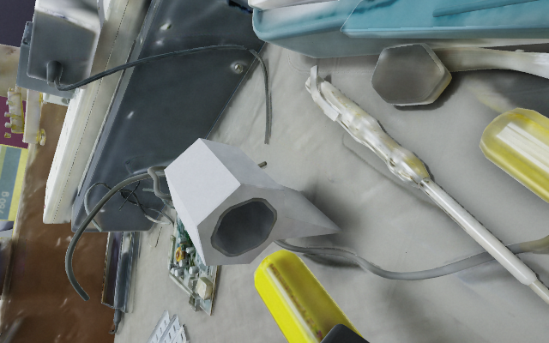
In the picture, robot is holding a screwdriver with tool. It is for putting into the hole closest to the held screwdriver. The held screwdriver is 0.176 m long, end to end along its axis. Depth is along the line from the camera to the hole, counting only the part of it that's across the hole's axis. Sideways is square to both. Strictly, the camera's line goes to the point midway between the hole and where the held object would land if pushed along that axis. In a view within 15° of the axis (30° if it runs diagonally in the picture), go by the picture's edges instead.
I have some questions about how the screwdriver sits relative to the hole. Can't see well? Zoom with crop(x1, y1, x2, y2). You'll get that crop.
crop(120, 113, 350, 343)
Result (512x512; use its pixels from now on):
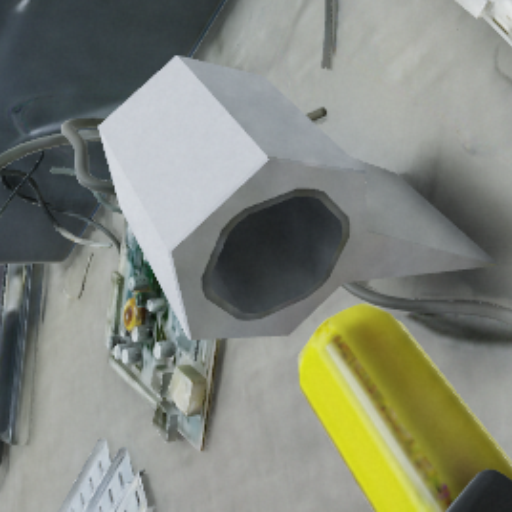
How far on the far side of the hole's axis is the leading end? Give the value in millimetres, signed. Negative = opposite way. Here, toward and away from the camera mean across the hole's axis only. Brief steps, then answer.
Leading end at [329, 328], hole at [279, 256]
Gap along the axis ≈ 19.4 mm
Pushed straight in, it lands at [276, 256]
Its miss has a component of 1.4 px closer to the camera
Scale that way ≈ 3.72 px/mm
Offset = 1.4 / 3.72 = 0.4 mm
Answer: -0.4
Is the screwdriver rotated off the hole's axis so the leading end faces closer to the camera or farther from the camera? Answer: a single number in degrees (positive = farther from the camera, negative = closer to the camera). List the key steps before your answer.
Leading end at [329, 328]
20 mm back along its center line: [407, 433]
If it were straight, that would be at [400, 422]
The difference has a component of 16.0 px farther from the camera
At about 3.31 px/mm, that's 16.0 / 3.31 = 4.8 mm
Its back end leans asin(4.8 / 20) = 14° that way, so its leading end points closer to the camera
Answer: -14
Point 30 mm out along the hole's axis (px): [368, 373]
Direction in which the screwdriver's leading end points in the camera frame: [-0.58, -0.61, 0.54]
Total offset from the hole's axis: 0.7 mm
